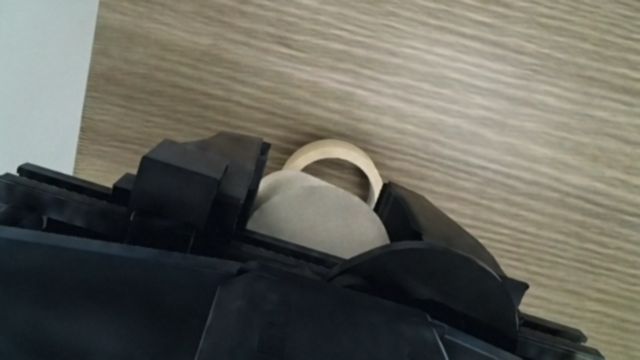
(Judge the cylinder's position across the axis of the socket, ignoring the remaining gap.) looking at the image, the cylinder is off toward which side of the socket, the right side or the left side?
the left side
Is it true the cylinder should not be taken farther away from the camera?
No
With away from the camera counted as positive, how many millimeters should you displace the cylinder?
2.7 mm
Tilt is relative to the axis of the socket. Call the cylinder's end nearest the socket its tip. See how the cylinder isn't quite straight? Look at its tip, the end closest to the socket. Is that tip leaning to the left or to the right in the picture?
Left
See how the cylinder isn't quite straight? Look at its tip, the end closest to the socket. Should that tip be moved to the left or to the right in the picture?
Right
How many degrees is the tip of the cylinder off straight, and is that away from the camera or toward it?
13°, away from the camera
